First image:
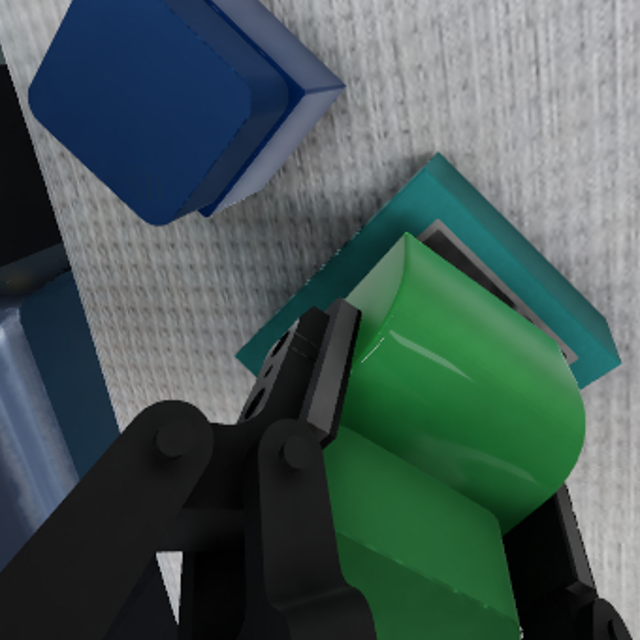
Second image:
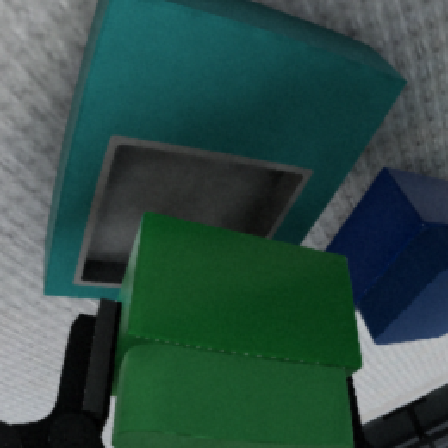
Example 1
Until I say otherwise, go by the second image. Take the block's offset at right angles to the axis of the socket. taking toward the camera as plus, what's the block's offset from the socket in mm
-9 mm

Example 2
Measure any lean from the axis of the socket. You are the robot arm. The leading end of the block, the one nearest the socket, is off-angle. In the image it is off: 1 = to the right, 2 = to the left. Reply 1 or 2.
1

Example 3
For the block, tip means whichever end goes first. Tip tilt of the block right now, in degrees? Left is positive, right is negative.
-15°

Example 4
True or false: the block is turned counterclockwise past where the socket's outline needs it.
True

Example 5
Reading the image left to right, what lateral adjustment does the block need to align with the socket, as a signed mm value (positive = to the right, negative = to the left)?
-5 mm

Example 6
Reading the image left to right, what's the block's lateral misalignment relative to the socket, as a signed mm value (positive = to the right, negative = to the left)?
+5 mm

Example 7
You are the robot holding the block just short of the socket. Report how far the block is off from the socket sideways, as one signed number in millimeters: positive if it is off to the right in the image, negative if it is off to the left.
+5 mm
